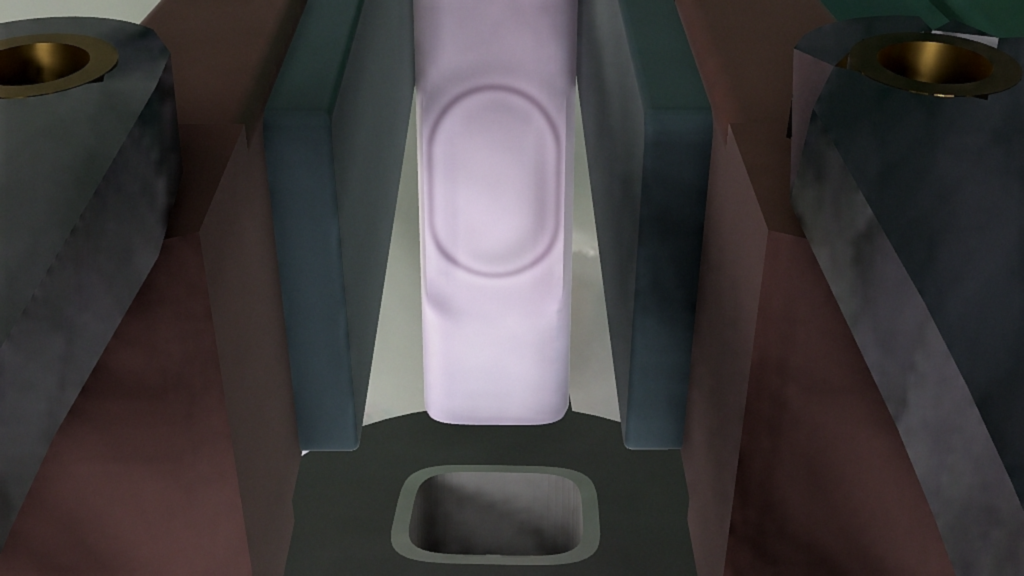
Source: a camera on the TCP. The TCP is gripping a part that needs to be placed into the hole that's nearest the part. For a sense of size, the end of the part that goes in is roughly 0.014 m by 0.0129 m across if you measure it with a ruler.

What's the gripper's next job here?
Move the part 3.8 mm closer to the camera. Then push it straight in.

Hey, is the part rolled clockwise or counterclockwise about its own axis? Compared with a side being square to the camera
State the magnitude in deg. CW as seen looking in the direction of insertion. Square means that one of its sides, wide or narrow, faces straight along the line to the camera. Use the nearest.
Clockwise, 2°

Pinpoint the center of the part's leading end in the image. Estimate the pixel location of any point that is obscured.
[497, 399]

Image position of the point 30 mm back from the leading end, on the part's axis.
[496, 102]

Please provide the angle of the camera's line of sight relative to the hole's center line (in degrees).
59°

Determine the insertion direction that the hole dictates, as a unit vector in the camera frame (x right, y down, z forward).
[0.00, 0.94, 0.35]

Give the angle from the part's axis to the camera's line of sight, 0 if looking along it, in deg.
62°

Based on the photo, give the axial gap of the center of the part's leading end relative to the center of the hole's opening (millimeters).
10.5 mm

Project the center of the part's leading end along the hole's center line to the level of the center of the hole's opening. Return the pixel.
[497, 492]
